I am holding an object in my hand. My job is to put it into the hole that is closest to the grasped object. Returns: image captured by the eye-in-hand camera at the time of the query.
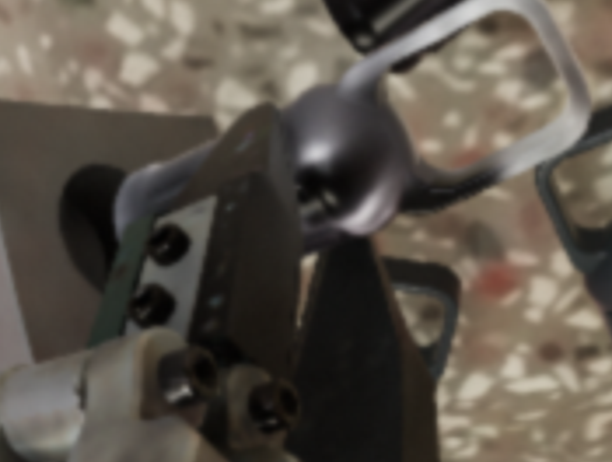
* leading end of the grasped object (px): (162, 238)
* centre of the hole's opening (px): (115, 230)
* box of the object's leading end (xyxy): [113, 172, 207, 306]
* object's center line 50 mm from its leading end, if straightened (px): (389, 140)
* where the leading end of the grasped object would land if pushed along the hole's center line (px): (131, 250)
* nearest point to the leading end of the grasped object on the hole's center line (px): (146, 218)

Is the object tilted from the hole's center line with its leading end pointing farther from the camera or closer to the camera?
closer

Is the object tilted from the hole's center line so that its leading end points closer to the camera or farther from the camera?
closer
